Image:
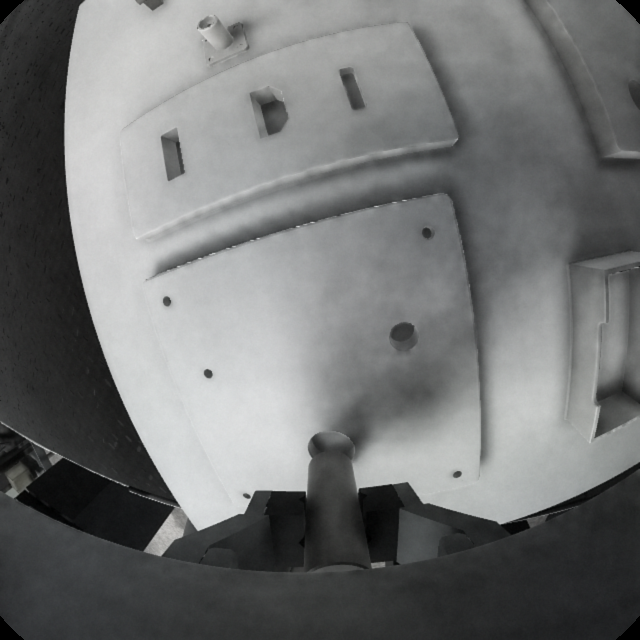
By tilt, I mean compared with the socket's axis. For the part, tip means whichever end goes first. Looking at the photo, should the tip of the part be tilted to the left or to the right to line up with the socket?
To the right.
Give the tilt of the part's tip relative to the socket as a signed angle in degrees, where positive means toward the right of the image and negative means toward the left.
-8°
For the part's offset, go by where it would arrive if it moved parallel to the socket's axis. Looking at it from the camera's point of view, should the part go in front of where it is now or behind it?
front
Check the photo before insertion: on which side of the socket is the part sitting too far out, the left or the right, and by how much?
The right, 1.0 mm
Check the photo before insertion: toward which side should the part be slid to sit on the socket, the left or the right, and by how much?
The left, 1.0 mm
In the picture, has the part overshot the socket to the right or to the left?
It has overshot to the right.
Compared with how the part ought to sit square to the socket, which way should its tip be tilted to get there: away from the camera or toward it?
Toward it
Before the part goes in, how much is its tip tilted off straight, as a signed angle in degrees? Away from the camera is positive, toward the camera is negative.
+8°
